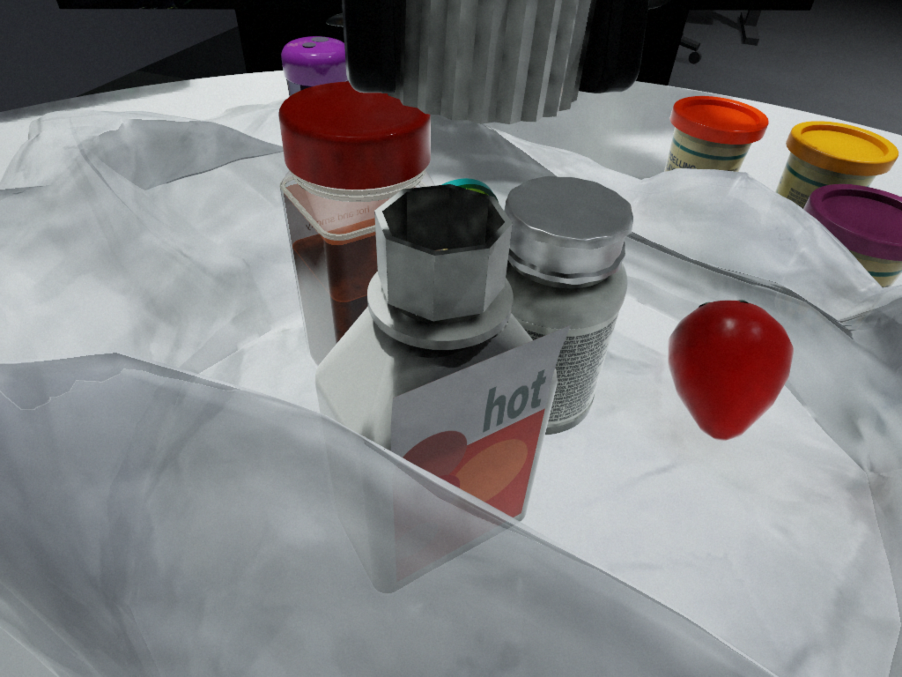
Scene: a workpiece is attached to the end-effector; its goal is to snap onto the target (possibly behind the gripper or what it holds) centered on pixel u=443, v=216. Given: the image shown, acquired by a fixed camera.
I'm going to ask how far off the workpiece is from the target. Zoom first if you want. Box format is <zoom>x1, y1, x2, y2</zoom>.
<zoom>240, 0, 600, 360</zoom>
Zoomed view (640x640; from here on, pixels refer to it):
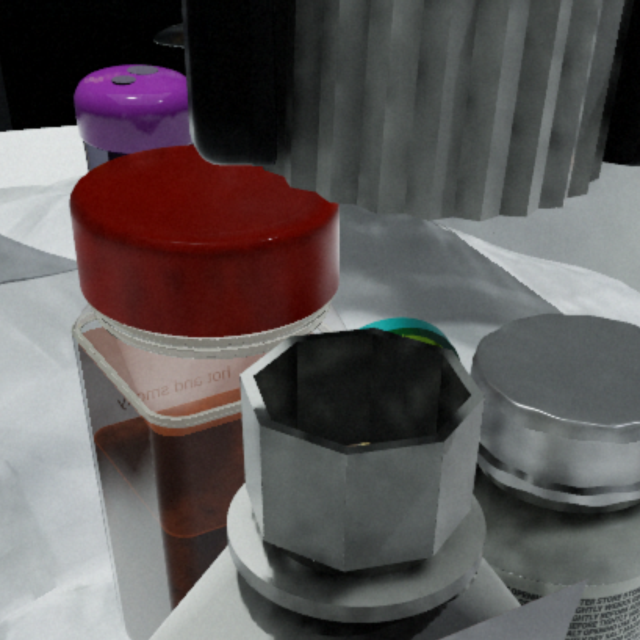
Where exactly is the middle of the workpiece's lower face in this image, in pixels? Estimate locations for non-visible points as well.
(423, 148)
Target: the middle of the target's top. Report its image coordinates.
(362, 386)
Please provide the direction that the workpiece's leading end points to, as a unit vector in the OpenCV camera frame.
[-0.07, 0.73, 0.68]
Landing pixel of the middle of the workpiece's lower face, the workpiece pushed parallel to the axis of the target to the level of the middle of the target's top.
(406, 396)
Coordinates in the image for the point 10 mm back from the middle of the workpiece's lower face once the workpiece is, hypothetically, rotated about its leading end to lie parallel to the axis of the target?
(431, 30)
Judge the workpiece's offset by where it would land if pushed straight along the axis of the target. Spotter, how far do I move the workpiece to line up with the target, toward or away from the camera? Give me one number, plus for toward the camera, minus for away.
-1.7 mm
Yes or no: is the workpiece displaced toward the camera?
Yes
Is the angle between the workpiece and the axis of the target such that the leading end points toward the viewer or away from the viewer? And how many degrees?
0°
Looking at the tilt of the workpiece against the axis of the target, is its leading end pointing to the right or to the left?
Left
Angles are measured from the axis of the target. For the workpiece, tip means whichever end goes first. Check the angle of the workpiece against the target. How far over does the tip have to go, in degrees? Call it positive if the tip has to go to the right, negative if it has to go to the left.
+2°
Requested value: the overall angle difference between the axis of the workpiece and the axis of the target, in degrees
2
